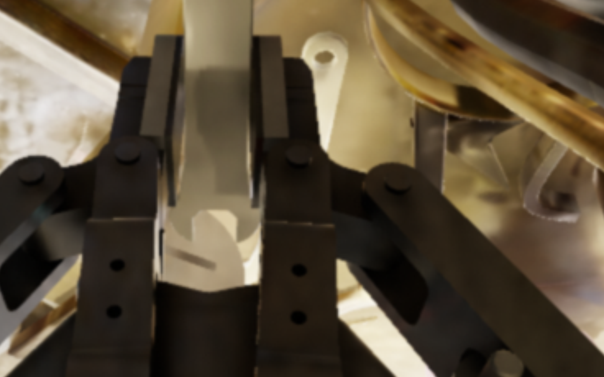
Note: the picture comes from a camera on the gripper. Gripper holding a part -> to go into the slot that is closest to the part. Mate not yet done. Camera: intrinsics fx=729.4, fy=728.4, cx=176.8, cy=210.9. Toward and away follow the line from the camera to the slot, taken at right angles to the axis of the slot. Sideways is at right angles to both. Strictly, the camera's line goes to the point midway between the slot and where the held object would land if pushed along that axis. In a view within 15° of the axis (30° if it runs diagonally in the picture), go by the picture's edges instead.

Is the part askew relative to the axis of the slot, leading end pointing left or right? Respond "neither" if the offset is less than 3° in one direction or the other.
Right

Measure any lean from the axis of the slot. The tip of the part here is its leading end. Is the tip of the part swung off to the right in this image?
Yes.

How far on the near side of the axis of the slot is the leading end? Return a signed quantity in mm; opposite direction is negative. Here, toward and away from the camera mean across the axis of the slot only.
18.4

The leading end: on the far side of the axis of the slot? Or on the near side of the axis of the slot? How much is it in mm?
Near side, 18.4 mm
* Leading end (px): x=214, y=239
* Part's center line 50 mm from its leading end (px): x=216, y=117
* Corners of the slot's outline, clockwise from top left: x=146, y=237, x=216, y=262, x=215, y=271, x=145, y=246
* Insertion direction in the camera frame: [-0.43, 0.55, 0.72]
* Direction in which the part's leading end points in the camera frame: [0.03, 0.66, 0.75]
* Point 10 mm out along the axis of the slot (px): x=193, y=240
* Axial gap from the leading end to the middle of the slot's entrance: 36.3 mm
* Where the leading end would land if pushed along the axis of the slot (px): x=166, y=294
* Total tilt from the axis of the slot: 27.4°
